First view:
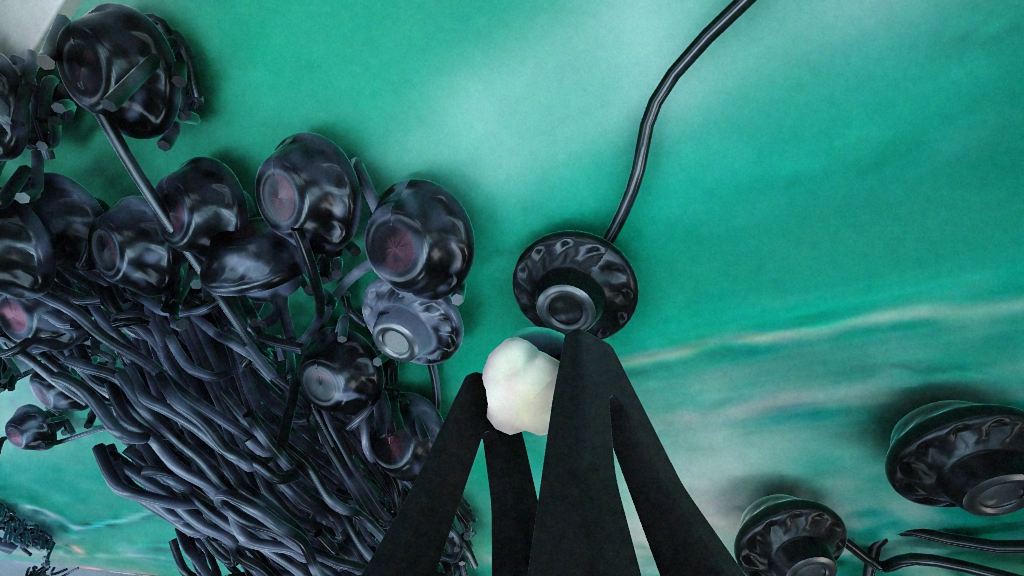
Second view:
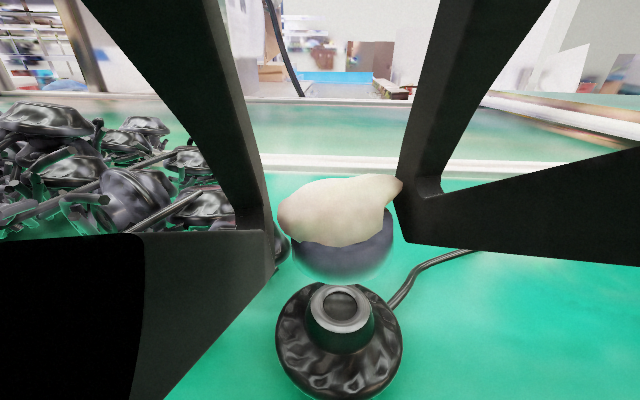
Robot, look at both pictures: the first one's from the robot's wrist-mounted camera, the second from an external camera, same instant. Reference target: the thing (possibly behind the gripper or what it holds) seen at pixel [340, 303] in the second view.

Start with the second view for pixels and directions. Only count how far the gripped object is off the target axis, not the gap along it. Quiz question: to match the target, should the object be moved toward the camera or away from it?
Away from it

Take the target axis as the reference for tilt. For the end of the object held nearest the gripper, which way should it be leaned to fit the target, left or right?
right

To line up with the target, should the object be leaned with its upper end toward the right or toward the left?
Its upper end should be leaned toward the right.

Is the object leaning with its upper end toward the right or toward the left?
Its upper end is leaning toward the left.

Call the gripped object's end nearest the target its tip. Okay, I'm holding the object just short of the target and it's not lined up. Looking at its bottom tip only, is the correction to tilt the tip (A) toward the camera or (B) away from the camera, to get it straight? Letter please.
B

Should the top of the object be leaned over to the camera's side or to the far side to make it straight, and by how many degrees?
To the camera's side, 3 degrees.

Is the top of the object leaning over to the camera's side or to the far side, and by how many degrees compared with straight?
To the far side, 3 degrees.

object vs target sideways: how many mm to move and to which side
0.9 mm, right
